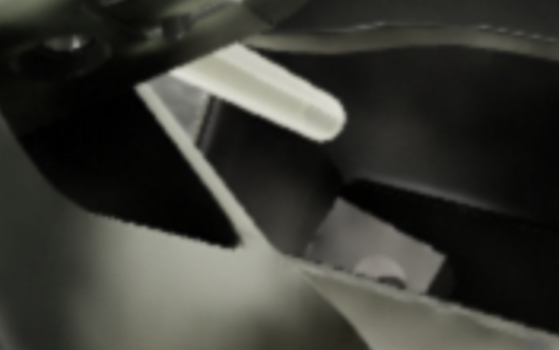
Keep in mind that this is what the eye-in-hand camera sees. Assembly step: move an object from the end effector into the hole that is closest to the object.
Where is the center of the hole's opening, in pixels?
(378, 280)

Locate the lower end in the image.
(321, 117)

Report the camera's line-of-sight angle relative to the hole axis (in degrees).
17

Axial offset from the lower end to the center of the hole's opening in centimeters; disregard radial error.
Unclear at this size: roughly 7.40 to 10.80 cm. A closer look would help.

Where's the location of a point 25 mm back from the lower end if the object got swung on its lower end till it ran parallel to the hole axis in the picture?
(296, 69)

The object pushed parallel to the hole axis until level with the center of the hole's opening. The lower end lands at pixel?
(387, 246)

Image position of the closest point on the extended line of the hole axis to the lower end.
(308, 160)

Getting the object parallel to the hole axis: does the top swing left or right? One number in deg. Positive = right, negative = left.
+12

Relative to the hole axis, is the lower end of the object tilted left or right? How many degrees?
12 degrees right

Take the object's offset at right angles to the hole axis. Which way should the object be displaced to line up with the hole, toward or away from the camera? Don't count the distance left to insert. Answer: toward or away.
toward

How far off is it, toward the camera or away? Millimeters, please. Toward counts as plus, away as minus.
-7.3 mm

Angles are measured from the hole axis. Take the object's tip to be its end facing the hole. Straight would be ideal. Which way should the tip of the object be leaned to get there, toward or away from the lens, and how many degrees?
Toward the lens, 8°
